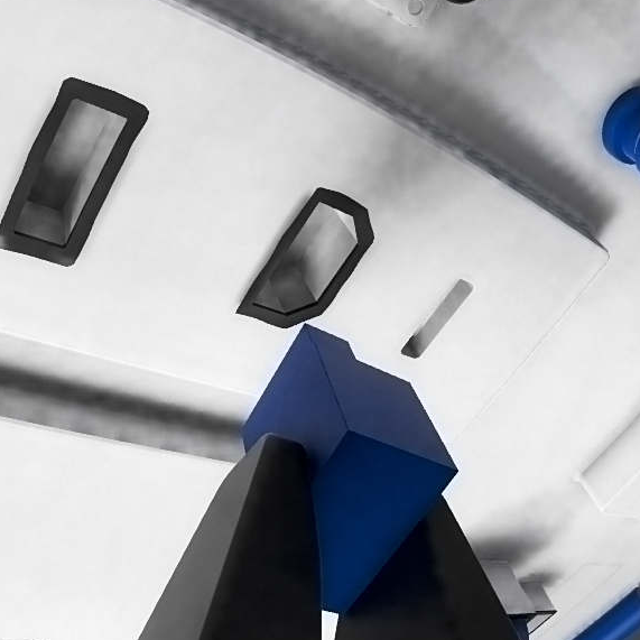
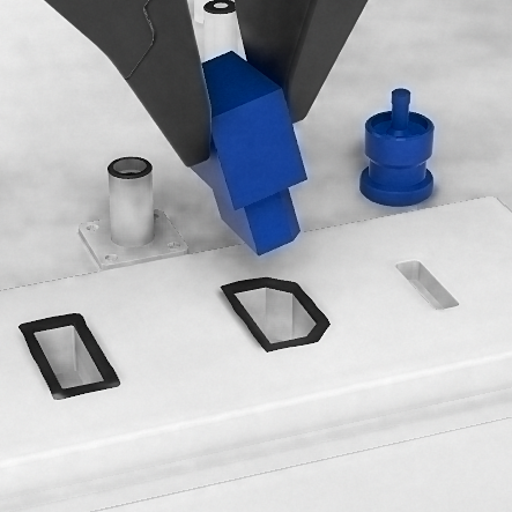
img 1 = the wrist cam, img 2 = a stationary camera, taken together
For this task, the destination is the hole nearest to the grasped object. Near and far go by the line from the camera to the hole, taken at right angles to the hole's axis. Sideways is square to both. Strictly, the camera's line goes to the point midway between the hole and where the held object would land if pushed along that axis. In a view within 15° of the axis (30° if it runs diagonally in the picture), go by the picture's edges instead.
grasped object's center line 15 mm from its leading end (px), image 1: (324, 464)

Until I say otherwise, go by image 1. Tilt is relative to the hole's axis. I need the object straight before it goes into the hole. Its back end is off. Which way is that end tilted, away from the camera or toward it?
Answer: Toward the camera.

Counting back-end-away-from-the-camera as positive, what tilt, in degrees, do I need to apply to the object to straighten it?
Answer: 14.5 degrees
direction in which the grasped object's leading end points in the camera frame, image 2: [0.30, 0.83, 0.47]
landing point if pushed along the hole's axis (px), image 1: (255, 291)
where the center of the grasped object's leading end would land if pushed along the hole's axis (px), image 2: (261, 337)
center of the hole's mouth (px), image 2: (277, 310)
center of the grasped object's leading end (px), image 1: (300, 389)

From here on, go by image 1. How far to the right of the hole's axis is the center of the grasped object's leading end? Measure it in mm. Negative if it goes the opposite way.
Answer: -8.9
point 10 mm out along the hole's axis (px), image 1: (336, 306)
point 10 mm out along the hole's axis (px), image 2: (278, 259)
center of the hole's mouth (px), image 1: (312, 265)
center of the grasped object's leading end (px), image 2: (262, 227)

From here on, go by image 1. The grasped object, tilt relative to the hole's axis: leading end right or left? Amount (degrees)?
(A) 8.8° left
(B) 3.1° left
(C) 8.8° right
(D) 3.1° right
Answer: D

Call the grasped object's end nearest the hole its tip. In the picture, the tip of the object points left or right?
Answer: right
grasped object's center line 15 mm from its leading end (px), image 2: (238, 145)

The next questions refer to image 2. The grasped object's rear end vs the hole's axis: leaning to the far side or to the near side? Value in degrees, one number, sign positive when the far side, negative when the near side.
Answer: +0.4
